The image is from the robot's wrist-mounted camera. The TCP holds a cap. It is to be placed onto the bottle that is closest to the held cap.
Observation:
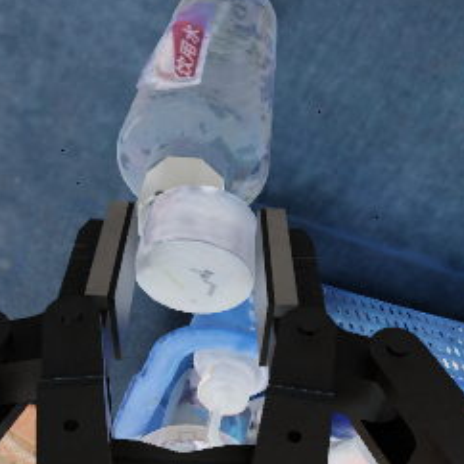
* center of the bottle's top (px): (176, 224)
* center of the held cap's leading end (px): (202, 223)
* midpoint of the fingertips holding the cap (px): (195, 246)
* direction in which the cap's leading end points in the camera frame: [0.07, -0.64, 0.77]
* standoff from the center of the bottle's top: 5.0 mm
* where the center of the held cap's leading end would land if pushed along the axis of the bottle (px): (204, 212)
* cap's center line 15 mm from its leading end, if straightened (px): (195, 258)

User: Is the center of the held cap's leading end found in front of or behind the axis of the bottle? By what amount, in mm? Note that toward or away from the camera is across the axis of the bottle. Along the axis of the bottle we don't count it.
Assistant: 7.1 mm in front

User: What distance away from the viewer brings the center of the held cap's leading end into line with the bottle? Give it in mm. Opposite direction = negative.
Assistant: 7.1

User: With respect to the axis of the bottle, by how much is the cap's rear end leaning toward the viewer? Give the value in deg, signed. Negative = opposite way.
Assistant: -6

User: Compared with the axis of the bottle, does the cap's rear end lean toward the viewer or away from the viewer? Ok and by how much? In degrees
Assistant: 6° away
